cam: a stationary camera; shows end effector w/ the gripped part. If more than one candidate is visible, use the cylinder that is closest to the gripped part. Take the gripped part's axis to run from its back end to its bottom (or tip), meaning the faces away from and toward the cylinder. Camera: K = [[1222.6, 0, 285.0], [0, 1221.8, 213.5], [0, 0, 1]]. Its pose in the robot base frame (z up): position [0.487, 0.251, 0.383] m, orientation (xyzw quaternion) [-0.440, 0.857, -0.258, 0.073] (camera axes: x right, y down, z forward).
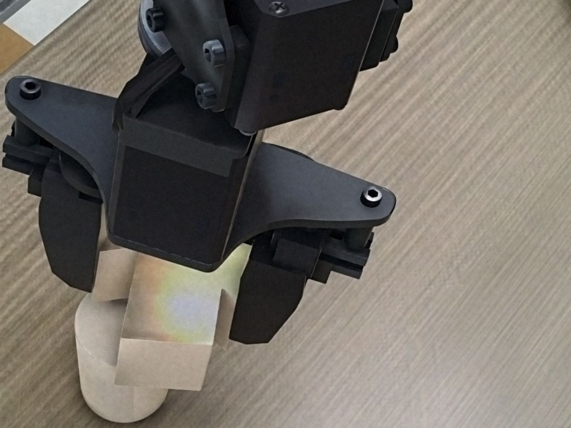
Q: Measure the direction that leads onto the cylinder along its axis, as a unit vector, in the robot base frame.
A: [0.00, 0.00, -1.00]
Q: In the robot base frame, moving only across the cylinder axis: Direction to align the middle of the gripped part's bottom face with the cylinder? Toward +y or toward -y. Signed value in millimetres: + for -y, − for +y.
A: -14
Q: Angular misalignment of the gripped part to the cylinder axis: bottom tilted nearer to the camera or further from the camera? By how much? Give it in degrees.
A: Nearer, 2 degrees
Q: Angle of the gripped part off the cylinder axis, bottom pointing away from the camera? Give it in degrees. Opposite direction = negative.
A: -2
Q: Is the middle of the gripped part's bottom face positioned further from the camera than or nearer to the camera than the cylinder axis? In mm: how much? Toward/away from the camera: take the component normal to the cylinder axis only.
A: Further, 6 mm
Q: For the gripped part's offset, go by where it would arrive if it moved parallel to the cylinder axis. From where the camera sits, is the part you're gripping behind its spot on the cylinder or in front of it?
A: Behind
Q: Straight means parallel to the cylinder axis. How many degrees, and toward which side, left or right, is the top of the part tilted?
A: 4 degrees, right
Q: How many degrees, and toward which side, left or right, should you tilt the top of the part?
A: 4 degrees, left
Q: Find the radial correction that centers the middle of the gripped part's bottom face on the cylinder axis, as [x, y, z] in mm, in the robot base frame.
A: [3.0, 14.4, 0.0]
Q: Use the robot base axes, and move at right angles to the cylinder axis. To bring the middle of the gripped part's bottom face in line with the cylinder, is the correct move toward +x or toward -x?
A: +x
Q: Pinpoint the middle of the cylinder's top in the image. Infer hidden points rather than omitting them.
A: x=123, y=321
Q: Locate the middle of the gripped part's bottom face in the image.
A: x=169, y=299
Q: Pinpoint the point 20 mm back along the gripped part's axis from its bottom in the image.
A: x=175, y=265
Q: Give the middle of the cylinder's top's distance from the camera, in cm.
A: 37.3 cm
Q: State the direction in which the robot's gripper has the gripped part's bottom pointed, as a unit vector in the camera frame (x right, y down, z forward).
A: [-0.17, 0.54, 0.82]
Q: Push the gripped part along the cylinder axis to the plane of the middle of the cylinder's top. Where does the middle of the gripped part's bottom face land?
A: x=168, y=304
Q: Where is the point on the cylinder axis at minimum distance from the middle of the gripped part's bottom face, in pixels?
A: x=123, y=316
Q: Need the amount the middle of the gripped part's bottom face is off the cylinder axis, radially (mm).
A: 15 mm
